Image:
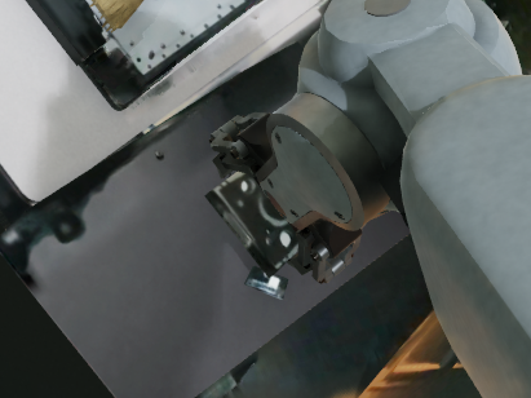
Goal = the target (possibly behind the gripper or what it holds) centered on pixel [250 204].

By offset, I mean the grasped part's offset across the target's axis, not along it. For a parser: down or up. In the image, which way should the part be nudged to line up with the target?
up
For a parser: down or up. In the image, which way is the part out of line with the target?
down
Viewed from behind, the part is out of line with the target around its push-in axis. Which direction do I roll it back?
Clockwise
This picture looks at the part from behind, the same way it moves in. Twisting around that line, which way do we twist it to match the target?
Clockwise.
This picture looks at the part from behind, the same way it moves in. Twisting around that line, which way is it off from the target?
Counterclockwise.
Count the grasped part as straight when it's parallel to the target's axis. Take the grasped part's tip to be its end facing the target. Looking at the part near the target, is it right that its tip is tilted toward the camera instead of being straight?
Yes
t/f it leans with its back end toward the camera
false
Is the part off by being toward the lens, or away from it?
Away from the lens, 12.4 mm.
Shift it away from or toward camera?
Toward
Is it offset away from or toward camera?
Away
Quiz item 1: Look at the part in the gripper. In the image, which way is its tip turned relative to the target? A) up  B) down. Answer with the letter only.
B
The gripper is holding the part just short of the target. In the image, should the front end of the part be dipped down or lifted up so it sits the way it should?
up
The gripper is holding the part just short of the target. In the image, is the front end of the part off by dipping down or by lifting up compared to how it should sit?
down
